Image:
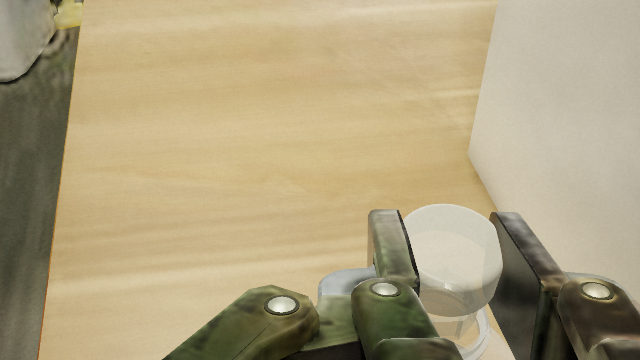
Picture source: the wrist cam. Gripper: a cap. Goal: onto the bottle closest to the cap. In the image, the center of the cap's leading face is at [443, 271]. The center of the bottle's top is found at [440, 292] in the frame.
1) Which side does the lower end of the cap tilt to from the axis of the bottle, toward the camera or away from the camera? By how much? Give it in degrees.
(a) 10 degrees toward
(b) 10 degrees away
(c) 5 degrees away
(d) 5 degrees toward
c
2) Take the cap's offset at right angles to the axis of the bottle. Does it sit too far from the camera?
No.
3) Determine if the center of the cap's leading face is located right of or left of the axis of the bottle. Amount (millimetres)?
left, 0.2 mm
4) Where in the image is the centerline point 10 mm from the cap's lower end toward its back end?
[450, 245]
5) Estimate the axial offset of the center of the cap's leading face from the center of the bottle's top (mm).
13.9 mm
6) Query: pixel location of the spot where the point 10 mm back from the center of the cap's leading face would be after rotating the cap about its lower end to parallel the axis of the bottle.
[449, 242]
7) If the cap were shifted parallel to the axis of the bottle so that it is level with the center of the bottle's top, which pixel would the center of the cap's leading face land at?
[436, 308]
